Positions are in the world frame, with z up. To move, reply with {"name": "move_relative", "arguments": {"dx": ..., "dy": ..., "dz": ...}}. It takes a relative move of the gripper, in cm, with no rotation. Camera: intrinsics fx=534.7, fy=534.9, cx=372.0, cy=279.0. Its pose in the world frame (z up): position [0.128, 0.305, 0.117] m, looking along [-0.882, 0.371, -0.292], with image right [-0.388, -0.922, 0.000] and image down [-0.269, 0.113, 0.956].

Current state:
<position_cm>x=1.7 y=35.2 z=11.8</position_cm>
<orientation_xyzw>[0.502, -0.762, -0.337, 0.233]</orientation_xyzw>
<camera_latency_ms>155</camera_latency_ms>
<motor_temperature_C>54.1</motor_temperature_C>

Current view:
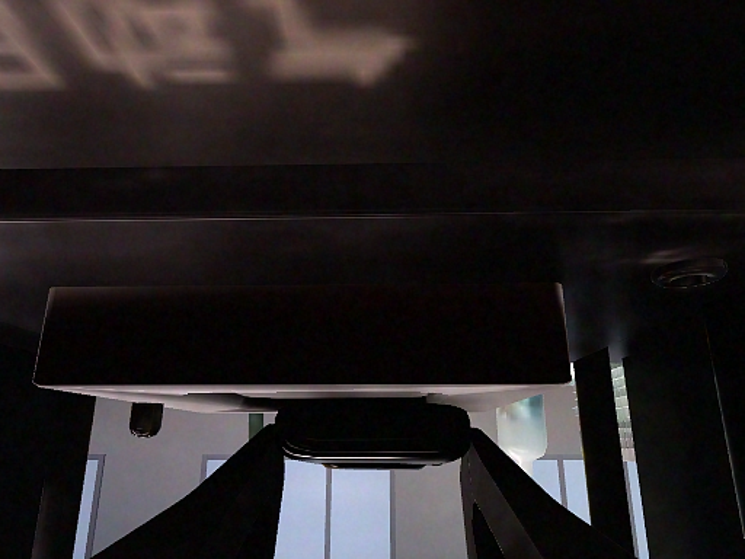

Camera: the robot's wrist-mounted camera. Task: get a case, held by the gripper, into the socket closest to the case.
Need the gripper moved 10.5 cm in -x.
{"name": "move_relative", "arguments": {"dx": -10.5, "dy": 0.0, "dz": 0.0}}
